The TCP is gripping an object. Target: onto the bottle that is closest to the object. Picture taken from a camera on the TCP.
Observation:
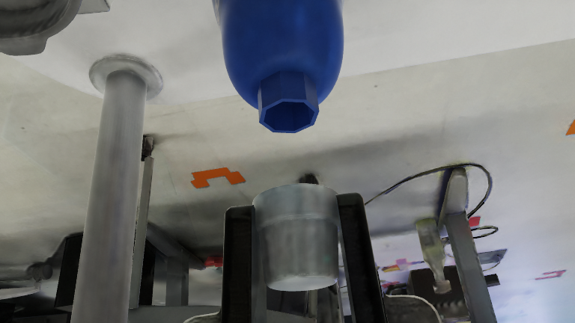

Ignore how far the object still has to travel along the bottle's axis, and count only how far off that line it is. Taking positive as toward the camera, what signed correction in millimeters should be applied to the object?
-2 mm

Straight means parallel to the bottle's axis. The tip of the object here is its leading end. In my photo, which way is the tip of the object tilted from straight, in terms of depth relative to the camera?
Toward the camera
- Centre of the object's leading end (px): (295, 200)
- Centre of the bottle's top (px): (288, 117)
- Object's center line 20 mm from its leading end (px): (301, 270)
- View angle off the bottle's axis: 54°
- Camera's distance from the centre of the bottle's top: 14.5 cm
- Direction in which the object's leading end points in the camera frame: [-0.07, -0.89, 0.45]
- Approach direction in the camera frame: [-0.07, -0.86, 0.51]
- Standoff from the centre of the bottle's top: 3.0 cm
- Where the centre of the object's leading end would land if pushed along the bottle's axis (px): (288, 113)
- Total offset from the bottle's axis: 0.2 cm
